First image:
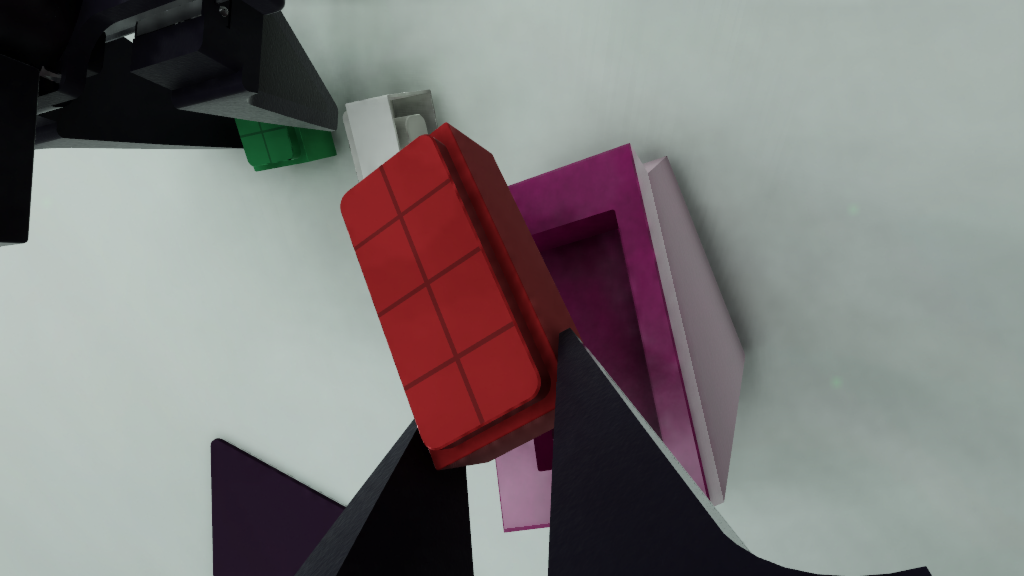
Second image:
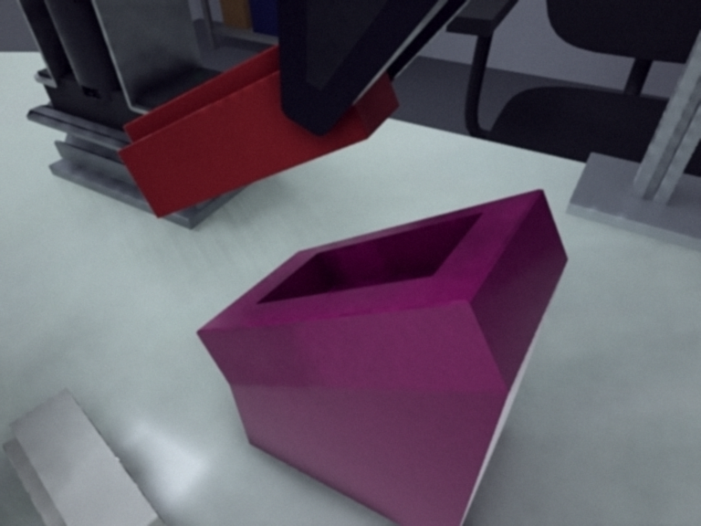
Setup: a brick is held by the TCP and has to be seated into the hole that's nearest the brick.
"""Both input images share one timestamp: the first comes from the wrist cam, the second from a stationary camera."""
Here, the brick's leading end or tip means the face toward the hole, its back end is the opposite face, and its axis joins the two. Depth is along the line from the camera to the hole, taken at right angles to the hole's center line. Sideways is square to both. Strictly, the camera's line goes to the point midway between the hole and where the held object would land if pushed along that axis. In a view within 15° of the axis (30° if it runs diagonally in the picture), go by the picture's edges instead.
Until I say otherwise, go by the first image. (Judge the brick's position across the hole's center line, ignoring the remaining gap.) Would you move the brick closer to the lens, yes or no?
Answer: Yes
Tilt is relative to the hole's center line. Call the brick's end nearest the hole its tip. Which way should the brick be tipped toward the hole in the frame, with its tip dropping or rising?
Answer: dropping
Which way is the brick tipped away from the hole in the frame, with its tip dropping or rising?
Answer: rising
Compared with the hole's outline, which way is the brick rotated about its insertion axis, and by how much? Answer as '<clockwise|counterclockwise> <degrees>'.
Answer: counterclockwise 15
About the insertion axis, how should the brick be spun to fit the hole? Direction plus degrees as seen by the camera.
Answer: CW 15°
